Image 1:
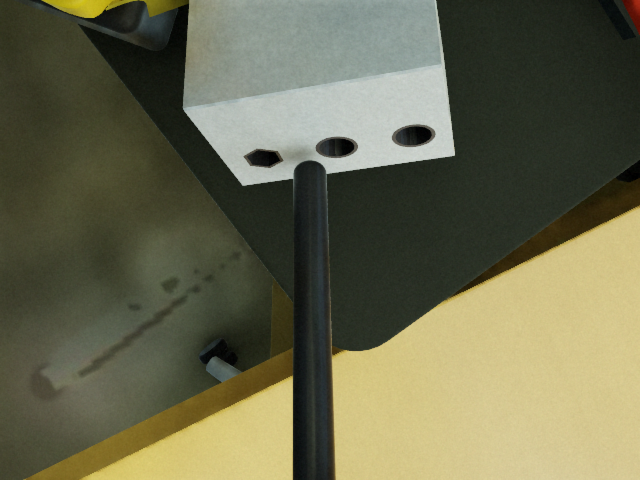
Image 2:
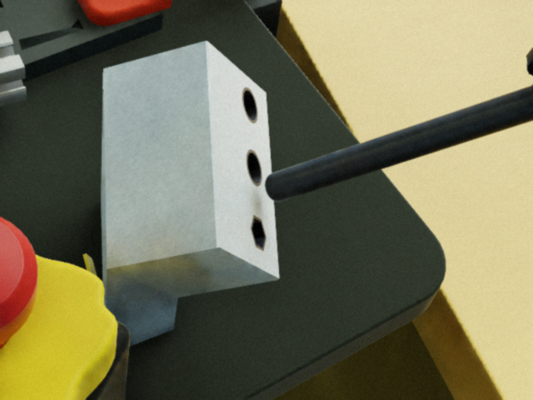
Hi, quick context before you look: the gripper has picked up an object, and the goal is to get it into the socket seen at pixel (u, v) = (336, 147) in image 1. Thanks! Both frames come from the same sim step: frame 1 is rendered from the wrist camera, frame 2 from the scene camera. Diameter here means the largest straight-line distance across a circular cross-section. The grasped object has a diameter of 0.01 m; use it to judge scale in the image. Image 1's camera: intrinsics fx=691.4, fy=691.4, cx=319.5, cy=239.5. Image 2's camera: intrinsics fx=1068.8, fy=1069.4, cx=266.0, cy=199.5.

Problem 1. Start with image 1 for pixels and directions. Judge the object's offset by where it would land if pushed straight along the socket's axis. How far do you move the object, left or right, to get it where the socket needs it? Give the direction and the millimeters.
8 mm right

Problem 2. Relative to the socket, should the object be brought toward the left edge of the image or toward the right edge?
It should be brought toward the right edge.

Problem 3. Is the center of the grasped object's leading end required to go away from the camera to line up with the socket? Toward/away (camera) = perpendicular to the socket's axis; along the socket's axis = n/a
No

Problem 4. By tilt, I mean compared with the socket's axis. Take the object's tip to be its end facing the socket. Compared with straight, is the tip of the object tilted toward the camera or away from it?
The tip is tilted 10° away from the camera.

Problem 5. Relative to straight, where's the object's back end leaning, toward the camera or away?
It's leaning toward the camera.
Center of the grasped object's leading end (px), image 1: (309, 166)
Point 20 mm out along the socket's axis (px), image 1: (339, 207)
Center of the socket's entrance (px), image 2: (254, 167)
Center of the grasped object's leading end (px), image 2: (269, 189)
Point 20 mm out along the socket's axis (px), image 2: (308, 155)
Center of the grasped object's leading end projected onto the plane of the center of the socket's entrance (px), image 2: (256, 192)
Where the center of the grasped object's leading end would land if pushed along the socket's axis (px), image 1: (309, 152)

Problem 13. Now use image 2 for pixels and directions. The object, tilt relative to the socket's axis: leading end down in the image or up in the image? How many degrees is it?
6 degrees down
